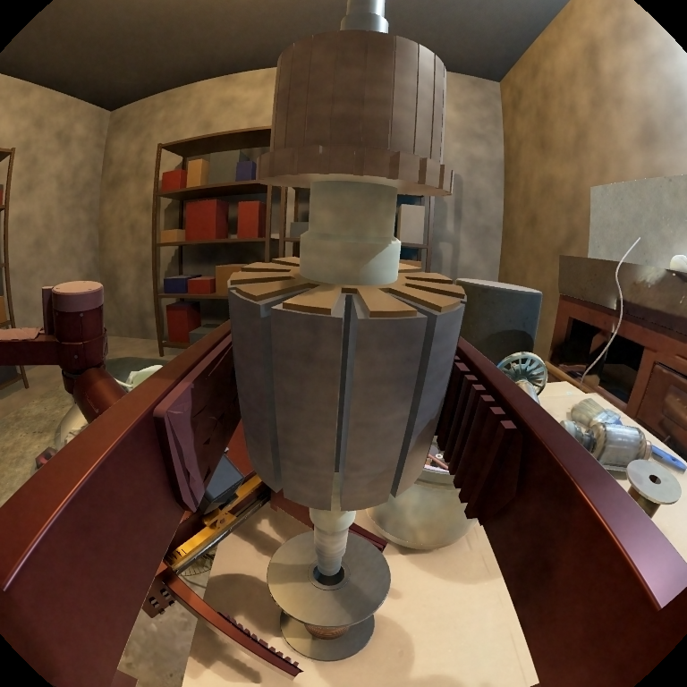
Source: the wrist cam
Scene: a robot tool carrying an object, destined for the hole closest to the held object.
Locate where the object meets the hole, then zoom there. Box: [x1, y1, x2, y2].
[280, 520, 380, 620]
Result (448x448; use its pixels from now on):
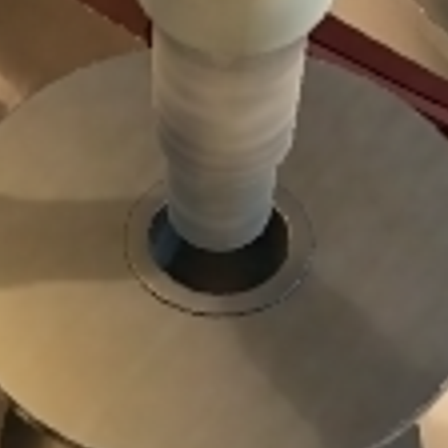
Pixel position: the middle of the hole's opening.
(218, 238)
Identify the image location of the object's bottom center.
(218, 210)
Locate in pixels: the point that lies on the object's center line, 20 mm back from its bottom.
(224, 122)
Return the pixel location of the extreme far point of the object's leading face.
(219, 167)
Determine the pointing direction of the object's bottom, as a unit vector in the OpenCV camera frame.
[-0.06, 0.91, 0.42]
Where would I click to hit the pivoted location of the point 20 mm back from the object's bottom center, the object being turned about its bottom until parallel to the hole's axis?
(222, 97)
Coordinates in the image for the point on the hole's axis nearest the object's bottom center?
(219, 211)
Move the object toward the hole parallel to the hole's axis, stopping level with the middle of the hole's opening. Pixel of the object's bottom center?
(217, 237)
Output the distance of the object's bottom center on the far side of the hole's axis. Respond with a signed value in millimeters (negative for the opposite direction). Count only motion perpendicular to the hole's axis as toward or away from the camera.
0.1
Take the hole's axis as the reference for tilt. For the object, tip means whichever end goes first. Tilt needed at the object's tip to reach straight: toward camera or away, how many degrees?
Toward, 8°
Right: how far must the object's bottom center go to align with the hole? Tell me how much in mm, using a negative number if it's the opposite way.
0.1
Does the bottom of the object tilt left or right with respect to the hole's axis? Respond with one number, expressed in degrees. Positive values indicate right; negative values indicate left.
-1
